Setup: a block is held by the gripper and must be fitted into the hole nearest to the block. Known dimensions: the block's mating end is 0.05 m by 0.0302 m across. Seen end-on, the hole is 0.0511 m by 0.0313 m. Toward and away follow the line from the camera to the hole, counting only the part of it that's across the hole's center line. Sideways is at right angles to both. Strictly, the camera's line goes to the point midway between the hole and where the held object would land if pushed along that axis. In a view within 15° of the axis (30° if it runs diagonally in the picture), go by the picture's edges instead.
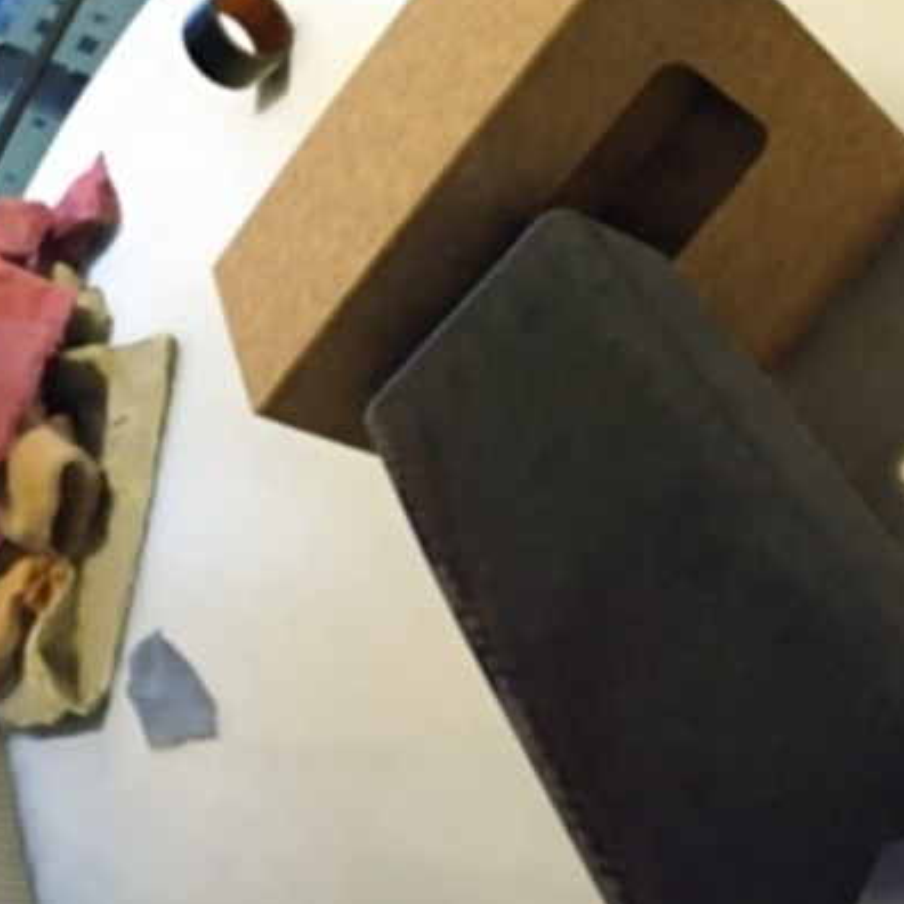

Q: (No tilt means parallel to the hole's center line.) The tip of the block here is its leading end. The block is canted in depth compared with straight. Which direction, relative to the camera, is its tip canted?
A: Toward the camera
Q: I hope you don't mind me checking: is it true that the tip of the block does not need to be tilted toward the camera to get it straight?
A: Yes
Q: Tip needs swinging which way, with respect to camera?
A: Away from the camera.
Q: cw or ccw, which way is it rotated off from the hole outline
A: ccw
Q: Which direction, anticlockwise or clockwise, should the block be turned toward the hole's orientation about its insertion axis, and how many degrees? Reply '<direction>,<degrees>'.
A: clockwise,2
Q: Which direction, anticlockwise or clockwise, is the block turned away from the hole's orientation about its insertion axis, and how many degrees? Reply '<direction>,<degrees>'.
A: anticlockwise,2
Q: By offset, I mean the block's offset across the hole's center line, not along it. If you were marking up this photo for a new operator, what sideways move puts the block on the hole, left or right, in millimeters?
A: Right, 27.1 mm
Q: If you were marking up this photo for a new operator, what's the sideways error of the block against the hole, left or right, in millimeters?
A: Left, 27.1 mm
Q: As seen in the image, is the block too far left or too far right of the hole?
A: Too far left
